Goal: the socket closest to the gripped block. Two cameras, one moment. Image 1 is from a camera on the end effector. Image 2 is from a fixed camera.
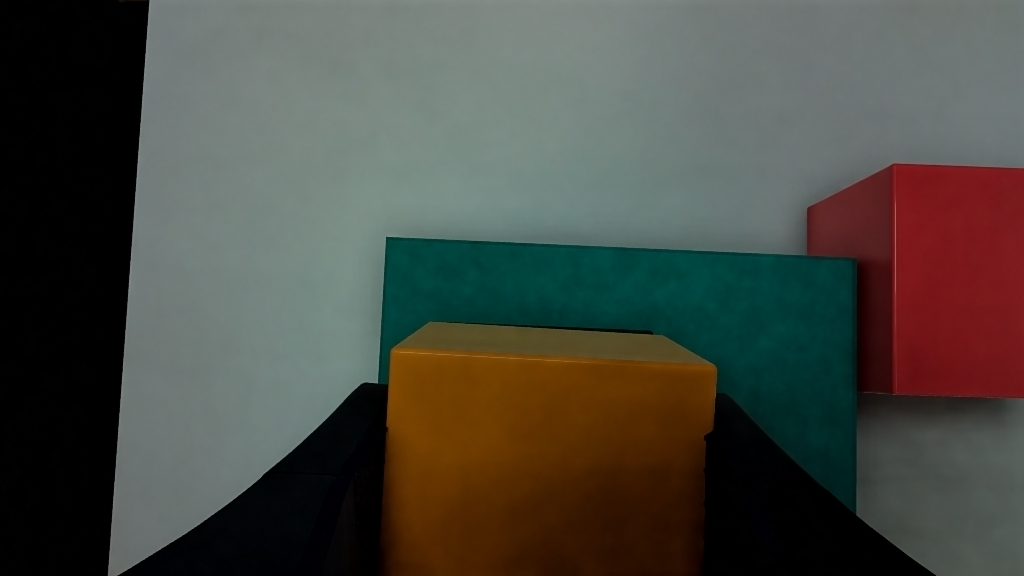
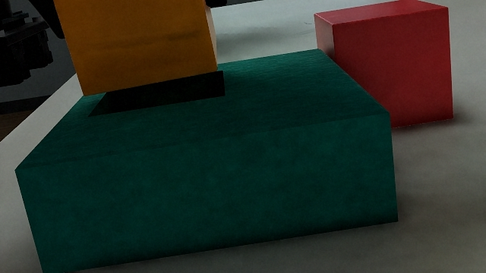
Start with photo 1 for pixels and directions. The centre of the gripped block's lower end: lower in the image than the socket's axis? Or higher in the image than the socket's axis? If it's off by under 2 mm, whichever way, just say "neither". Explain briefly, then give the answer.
Leading end at (540, 445), socket at (538, 438)
Gap along the axis ≈ 9.3 mm
Pushed straight in, it lands at (537, 440)
Its miss has a component of 1.9 px toward the bottom of the picture
Scale that way ≈ 5.61 px/mm
Offset = 1.9 / 5.61 = 0.3 mm
So: neither

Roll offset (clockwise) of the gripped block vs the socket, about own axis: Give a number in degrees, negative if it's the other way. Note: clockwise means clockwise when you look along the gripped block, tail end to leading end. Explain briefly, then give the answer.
Across its leading end, its midline runs from (421, 438) to (659, 452)
Matched to the socket, that would run from (421, 439) to (659, 450)
So it's rolled about 1° clockwise
So: 1

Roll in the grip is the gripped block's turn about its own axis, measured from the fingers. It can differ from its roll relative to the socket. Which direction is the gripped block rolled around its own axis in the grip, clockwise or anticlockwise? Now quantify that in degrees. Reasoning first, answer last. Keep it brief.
Across its leading end, its midline runs from (421, 438) to (659, 452)
Square in the fingers, that would run from (421, 439) to (659, 450)
So it's rolled about 1° clockwise
So: clockwise, 1°

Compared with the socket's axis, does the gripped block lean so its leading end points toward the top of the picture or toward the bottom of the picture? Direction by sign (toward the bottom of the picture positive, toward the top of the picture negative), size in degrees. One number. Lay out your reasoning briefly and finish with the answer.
Leading end at (540, 445)
30 mm back along its center line: (542, 495)
If it were straight, that would be at (553, 466)
The difference has a component of 29.7 px toward the bottom of the picture
At about 7.61 px/mm, that's 29.7 / 7.61 = 3.9 mm
Its tail end leans asin(3.9 / 30) = 7° that way, so its leading end points toward the top of the picture
So: -7

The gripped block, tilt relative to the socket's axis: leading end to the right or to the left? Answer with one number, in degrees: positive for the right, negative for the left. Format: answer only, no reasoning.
3

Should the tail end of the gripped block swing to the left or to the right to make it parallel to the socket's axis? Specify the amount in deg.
right, 3°
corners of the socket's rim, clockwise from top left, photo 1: (430, 321), (654, 330), (648, 558), (418, 550)
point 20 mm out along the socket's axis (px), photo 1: (545, 449)
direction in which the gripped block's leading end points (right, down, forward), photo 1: [0.02, -0.04, 1.00]
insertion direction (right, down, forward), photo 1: [-0.03, 0.09, 1.00]
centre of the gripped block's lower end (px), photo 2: (155, 63)
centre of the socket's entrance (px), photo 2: (162, 91)
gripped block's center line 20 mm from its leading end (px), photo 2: (140, 2)
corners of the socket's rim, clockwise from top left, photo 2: (110, 87), (223, 70), (225, 95), (87, 117)
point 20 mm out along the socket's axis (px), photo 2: (150, 30)
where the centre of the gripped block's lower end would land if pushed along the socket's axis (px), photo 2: (161, 91)

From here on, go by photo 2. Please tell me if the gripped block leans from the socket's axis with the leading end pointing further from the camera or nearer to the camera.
further

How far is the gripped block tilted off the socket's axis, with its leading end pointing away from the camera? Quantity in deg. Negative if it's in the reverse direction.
7
